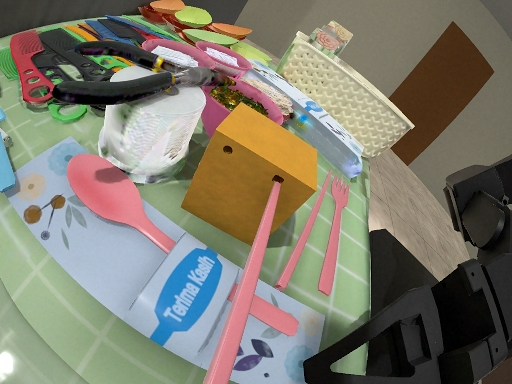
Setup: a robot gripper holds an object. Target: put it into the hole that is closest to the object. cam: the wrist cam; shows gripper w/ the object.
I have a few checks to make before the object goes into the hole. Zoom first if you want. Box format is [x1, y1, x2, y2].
[220, 140, 320, 240]
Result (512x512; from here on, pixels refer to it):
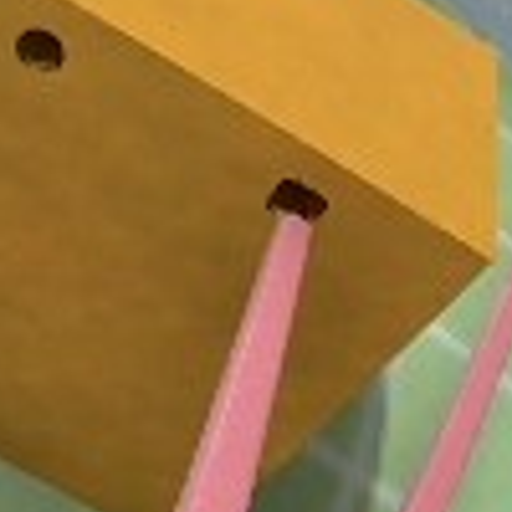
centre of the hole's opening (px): (296,204)
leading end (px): (293,228)
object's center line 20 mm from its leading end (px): (251,371)
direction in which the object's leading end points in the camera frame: [0.24, -0.61, 0.76]
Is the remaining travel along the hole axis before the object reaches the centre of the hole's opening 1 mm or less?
yes
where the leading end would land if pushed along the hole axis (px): (293,226)
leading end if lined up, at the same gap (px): (296,206)
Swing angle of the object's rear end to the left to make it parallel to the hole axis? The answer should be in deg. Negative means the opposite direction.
-1
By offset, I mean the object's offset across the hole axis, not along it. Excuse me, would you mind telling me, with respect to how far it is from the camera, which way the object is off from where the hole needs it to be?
Too far from the camera
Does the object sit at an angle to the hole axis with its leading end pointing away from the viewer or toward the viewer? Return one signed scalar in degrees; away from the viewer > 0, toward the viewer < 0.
0
